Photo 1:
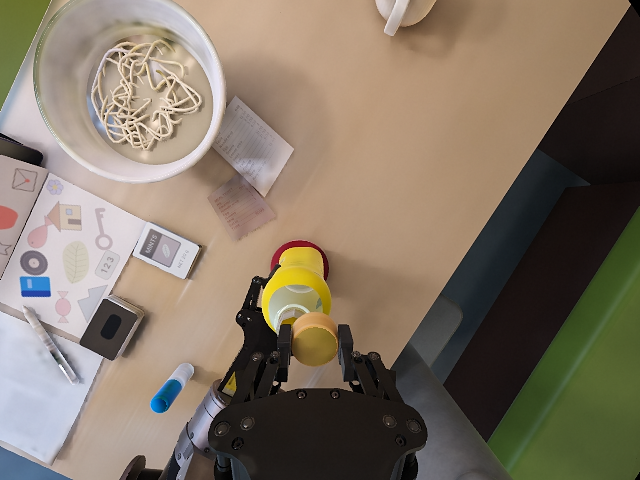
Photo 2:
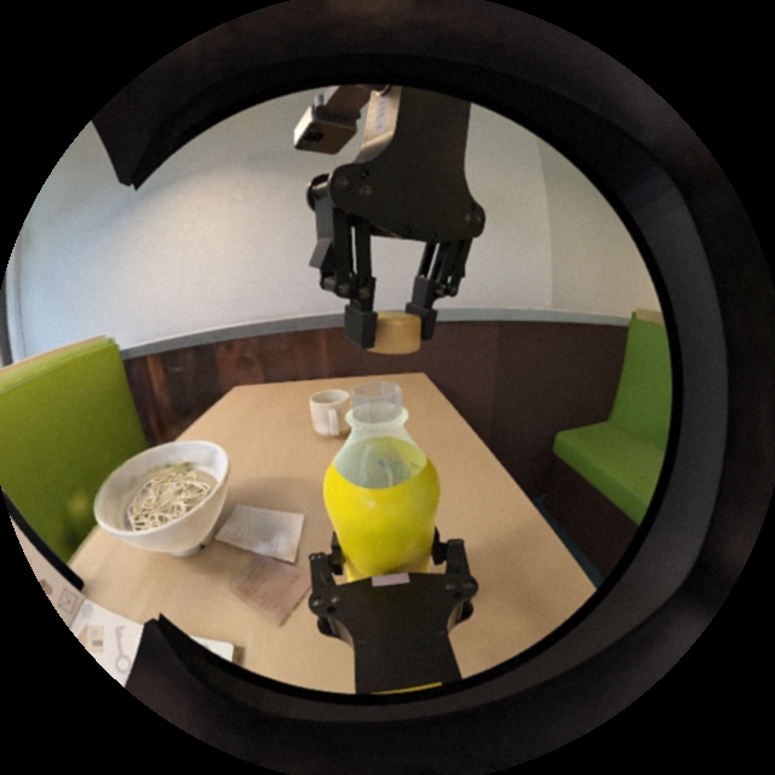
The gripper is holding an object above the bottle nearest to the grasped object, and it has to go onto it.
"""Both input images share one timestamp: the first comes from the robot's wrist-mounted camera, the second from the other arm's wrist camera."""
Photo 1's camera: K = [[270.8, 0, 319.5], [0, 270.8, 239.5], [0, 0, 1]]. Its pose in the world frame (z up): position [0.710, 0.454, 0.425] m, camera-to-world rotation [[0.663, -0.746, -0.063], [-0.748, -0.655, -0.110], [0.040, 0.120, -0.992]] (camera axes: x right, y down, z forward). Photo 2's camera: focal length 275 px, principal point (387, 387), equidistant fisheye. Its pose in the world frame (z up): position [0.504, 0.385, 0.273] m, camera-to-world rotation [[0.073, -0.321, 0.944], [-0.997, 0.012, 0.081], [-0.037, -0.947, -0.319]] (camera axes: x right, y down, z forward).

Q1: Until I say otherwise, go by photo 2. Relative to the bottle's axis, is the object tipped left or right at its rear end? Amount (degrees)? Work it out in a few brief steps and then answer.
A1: Leading end at (390, 345)
10 mm back along its center line: (390, 327)
If it were straight, that would be at (389, 327)
The difference has a component of 1.4 px right
At about 1.92 px/mm, that's 1.4 / 1.92 = 0.7 mm
Its rear end leans asin(0.7 / 10) = 4° that way, so its leading end points left
Answer: Right, 4°
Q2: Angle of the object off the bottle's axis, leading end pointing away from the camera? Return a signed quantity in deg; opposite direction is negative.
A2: 5
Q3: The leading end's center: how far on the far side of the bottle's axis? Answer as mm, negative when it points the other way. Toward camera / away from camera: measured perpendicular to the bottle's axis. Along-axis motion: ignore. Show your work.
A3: Photo 2: leading end at (390, 345), bottle at (375, 389)
Photo 1: leading end at (314, 332), bottle at (292, 331)
Let g be the gap along the axis, d the offset away from photo 2's camera, and s the offset to the right in photo 2
s ≈ 8.3 mm
In photo 2 it looks 22.5 mm out along the axis: 0.95 g + 0.32 d - 0.01 s = 22.5
In photo 1 it looks -0.9 mm out along the axis: 0.43 g - 0.79 d + 0.43 s = -0.9
Solving: g = 18.5 mm, d = 15.7 mm
Answer: 15.7
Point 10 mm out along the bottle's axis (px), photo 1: (292, 337)
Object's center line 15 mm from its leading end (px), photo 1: (315, 345)
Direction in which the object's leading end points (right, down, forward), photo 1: [-0.05, -0.23, 0.97]
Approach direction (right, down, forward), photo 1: [-0.04, -0.12, 0.99]
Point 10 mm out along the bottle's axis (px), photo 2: (374, 369)
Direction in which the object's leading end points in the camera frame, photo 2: [-0.04, 0.92, 0.40]
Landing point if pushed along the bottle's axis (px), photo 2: (391, 379)
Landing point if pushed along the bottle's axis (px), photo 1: (313, 321)
